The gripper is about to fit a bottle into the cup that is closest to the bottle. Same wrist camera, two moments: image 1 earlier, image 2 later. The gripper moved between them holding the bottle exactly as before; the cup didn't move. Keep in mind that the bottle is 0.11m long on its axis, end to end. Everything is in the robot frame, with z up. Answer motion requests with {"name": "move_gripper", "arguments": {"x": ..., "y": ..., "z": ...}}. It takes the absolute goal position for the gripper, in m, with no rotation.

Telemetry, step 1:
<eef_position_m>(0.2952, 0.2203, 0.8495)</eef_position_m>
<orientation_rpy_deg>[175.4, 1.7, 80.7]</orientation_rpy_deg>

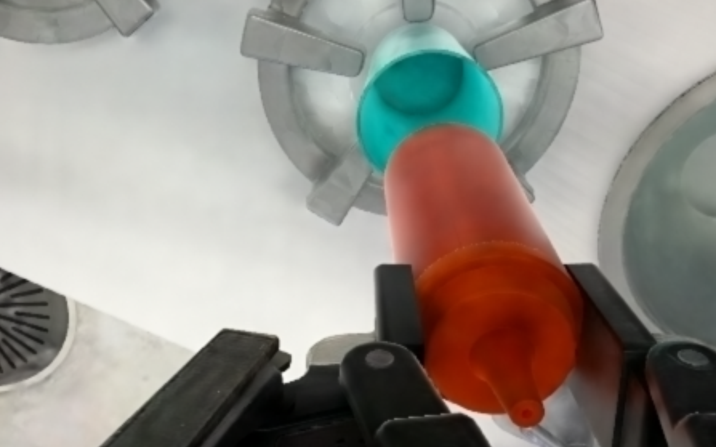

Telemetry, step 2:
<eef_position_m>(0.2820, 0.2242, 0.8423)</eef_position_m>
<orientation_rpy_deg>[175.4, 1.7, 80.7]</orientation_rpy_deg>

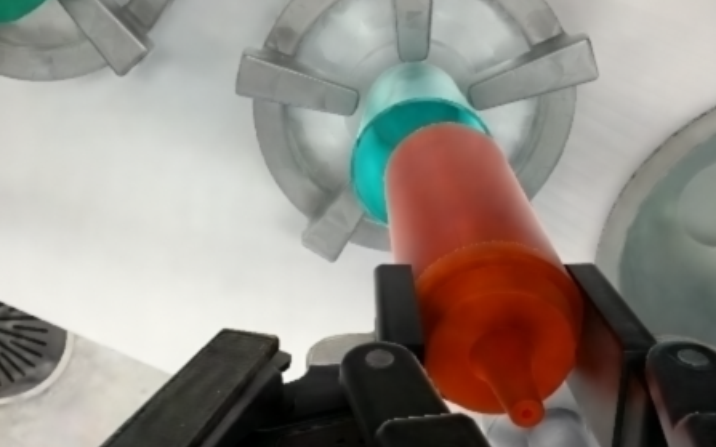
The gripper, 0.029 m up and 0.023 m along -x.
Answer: {"name": "move_gripper", "arguments": {"x": 0.2590, "y": 0.2242, "z": 0.8713}}
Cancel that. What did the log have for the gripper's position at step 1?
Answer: (0.2952, 0.2203, 0.8495)
